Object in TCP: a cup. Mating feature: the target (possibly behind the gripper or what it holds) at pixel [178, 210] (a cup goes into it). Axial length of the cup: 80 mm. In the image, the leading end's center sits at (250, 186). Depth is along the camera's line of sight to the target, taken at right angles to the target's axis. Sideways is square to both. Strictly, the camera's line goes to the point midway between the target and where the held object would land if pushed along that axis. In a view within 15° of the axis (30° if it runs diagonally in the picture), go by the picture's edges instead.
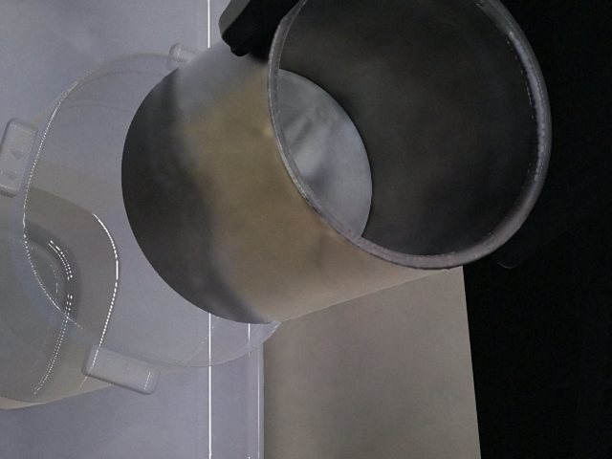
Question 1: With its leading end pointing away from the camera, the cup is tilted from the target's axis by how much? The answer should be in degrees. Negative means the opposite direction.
-0.4
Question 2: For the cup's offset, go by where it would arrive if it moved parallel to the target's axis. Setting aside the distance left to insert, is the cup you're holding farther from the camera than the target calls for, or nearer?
Farther
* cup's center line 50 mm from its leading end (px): (347, 139)
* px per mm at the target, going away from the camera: 3.6
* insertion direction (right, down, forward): [-0.47, 0.18, 0.87]
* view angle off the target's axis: 26.2°
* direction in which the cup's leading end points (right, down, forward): [-0.47, 0.19, 0.86]
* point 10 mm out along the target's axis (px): (195, 203)
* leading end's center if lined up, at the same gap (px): (185, 207)
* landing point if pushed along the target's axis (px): (243, 190)
